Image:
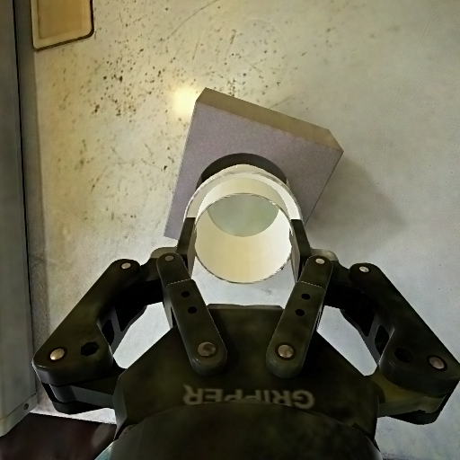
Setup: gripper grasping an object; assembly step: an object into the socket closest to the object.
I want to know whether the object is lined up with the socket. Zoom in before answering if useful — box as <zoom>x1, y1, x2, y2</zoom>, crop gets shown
<zoom>100, 100, 310, 310</zoom>
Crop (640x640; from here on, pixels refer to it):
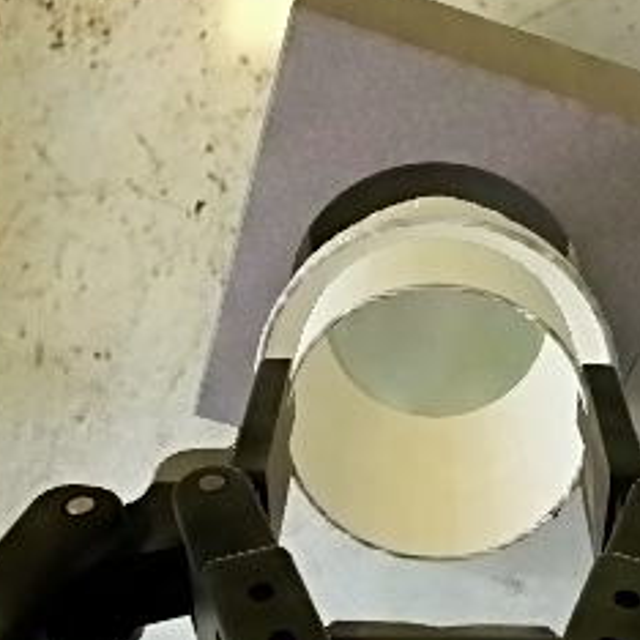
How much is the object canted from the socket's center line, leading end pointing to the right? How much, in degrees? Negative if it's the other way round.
-1
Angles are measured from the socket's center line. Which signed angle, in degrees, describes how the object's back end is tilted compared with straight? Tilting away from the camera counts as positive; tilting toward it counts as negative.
-8°
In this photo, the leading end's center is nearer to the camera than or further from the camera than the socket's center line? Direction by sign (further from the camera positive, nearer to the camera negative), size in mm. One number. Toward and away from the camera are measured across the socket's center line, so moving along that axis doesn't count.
0.0
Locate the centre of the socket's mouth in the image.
x=434, y=303
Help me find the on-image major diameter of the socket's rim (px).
292 px
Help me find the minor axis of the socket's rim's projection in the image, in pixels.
261 px
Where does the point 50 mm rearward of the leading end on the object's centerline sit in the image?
x=435, y=398
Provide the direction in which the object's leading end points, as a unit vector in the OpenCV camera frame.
[0.04, -0.42, 0.91]
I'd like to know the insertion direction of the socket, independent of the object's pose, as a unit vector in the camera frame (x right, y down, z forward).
[0.06, -0.53, 0.84]
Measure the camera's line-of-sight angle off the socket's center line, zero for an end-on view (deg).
27°
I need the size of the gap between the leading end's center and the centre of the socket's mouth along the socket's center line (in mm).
4.7 mm
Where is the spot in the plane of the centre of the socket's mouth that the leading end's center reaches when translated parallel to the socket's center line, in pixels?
x=436, y=303
